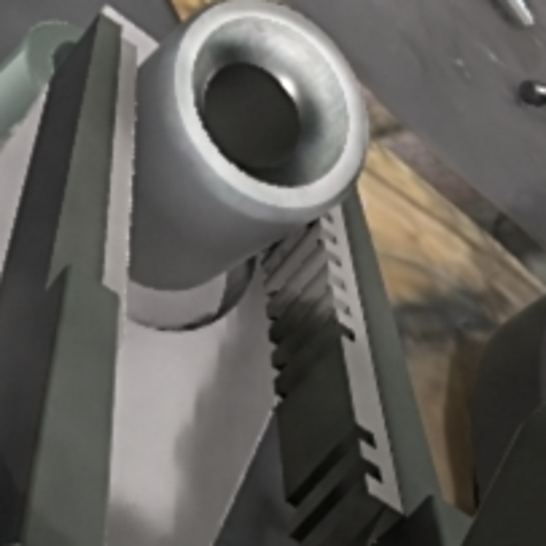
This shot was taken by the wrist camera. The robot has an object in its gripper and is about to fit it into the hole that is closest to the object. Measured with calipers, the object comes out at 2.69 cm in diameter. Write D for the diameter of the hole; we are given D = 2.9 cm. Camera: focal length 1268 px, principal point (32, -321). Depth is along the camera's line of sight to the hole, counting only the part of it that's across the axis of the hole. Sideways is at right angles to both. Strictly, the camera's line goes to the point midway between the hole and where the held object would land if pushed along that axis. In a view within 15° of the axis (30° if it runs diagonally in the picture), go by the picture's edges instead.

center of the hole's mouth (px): (159, 218)
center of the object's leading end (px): (159, 186)
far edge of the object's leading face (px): (216, 126)
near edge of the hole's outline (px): (92, 291)
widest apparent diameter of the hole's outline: 227 px
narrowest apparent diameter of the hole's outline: 185 px
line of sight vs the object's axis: 29 degrees
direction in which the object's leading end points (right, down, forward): [-0.31, 0.60, 0.74]
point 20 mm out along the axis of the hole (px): (214, 159)
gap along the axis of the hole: 1.4 mm
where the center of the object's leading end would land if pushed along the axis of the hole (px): (155, 190)
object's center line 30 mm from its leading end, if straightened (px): (244, 92)
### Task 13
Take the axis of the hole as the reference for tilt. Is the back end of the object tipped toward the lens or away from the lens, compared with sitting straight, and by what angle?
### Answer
Toward the lens, 2°
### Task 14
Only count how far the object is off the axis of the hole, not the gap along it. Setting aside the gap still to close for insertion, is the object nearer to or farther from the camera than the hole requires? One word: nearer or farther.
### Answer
farther
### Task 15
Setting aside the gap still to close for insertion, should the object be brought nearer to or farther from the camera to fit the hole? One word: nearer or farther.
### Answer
nearer
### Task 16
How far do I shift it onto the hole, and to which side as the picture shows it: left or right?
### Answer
2.8 mm to the right
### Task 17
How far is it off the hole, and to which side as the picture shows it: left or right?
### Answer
2.8 mm to the left
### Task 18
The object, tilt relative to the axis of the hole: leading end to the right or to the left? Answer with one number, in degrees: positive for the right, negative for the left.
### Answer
-5
